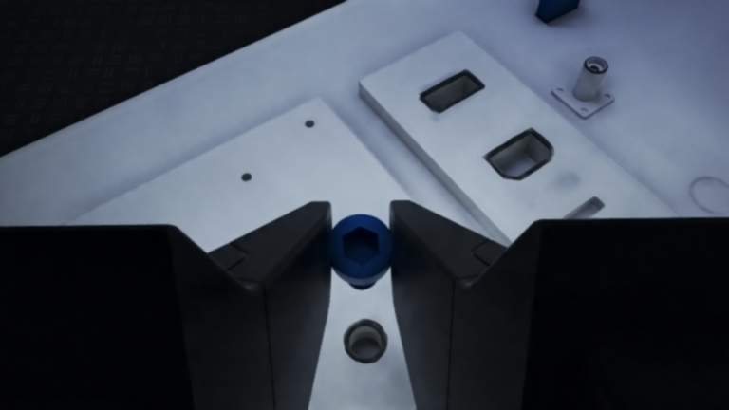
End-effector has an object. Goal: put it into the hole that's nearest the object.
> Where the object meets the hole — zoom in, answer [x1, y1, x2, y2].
[260, 180, 490, 410]
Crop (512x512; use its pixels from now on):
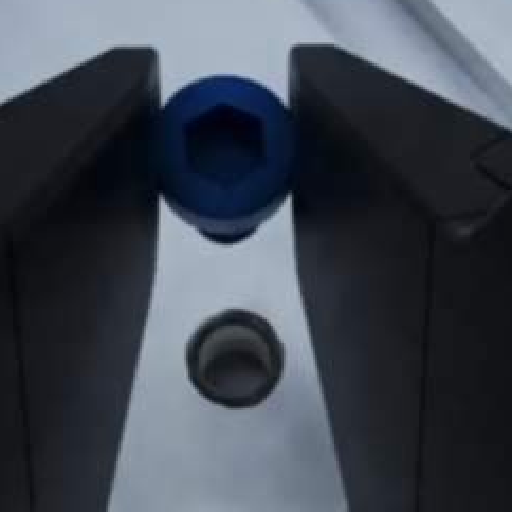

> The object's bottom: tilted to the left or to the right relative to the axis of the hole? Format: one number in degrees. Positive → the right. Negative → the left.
0

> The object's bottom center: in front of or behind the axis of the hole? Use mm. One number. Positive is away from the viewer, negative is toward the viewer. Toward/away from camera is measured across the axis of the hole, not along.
6

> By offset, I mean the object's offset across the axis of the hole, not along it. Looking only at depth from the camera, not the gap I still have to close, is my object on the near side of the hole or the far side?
It's on the far side.

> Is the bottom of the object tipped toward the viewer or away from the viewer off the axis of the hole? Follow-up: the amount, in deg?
15° away

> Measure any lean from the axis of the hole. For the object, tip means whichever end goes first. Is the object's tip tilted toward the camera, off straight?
No.

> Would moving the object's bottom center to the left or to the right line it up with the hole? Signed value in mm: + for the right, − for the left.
0

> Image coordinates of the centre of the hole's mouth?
[234, 357]

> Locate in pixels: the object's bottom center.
[226, 206]

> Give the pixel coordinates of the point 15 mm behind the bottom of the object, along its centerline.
[225, 176]

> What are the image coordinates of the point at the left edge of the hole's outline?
[198, 359]

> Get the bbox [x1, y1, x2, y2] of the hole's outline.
[199, 323, 270, 393]

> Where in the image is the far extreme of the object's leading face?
[224, 168]

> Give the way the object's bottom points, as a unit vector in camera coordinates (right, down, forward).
[0.00, 0.30, 0.95]

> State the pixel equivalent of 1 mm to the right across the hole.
8.0

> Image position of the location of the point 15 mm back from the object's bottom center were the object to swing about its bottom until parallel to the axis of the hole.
[223, 138]

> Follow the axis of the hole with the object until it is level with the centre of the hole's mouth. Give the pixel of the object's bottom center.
[231, 309]

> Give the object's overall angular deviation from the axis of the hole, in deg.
15
